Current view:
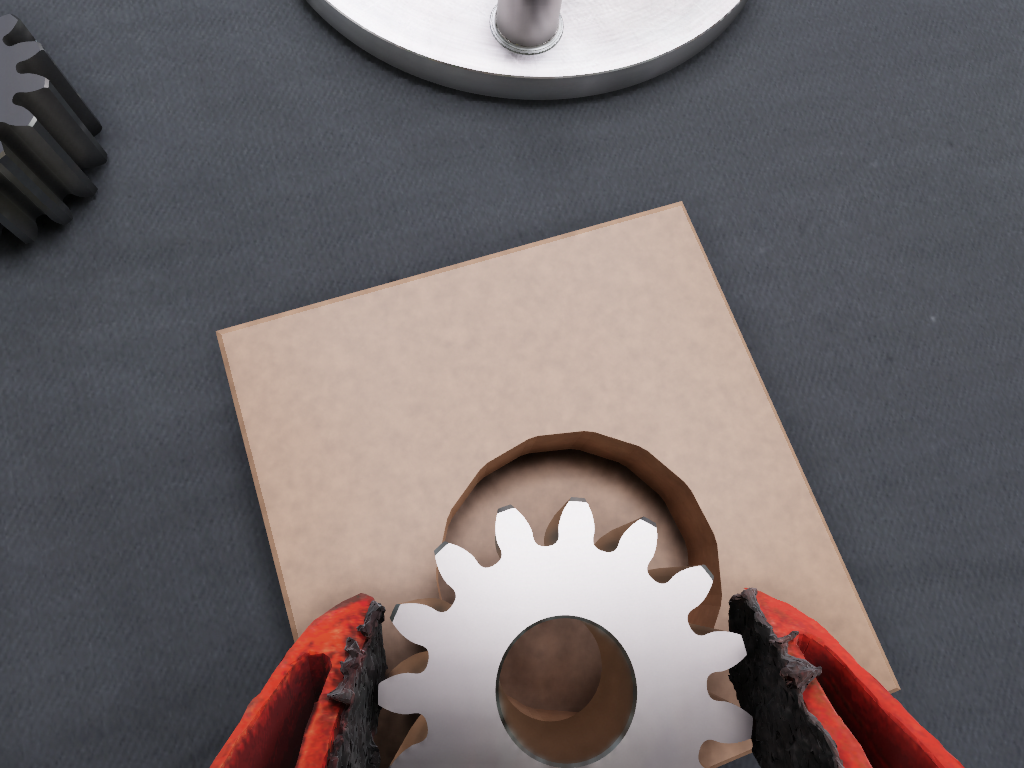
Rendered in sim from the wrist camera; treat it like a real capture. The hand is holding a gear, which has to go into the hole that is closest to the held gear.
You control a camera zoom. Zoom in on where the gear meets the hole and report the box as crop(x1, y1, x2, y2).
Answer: crop(240, 158, 850, 768)
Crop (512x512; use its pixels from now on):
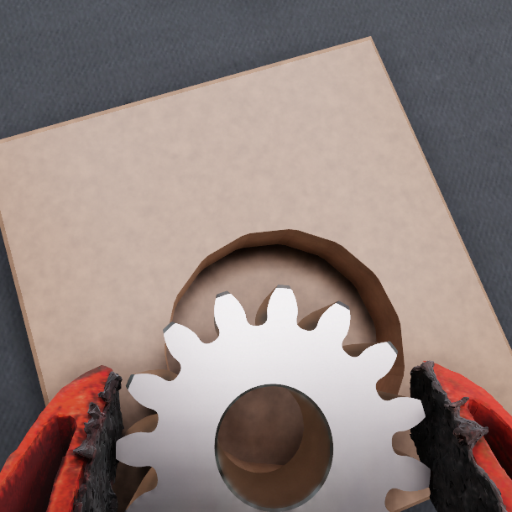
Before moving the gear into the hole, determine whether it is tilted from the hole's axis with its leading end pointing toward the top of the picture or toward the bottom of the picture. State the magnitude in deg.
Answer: 1° up
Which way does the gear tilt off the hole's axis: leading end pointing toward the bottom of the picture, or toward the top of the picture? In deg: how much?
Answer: 1° up
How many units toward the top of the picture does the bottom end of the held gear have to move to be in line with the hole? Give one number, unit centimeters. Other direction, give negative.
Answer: 1.30
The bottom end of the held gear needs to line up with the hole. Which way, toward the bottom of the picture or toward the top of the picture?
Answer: up
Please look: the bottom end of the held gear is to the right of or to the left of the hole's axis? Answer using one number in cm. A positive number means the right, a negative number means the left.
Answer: -0.55
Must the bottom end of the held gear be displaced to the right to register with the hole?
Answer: yes
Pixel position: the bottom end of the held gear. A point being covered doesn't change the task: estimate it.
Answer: [259, 424]
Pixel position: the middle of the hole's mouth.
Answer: [286, 347]
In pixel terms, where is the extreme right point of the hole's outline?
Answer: [404, 347]
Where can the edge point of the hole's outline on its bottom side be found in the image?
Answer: [289, 479]
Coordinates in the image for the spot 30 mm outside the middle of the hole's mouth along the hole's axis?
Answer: [323, 341]
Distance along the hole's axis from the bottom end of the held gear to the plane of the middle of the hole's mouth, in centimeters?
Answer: Unclear when looking along the axis: probably 0.00 to 1.20 cm. A look from the side would settle it.
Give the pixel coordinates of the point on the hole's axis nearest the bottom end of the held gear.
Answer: [289, 346]
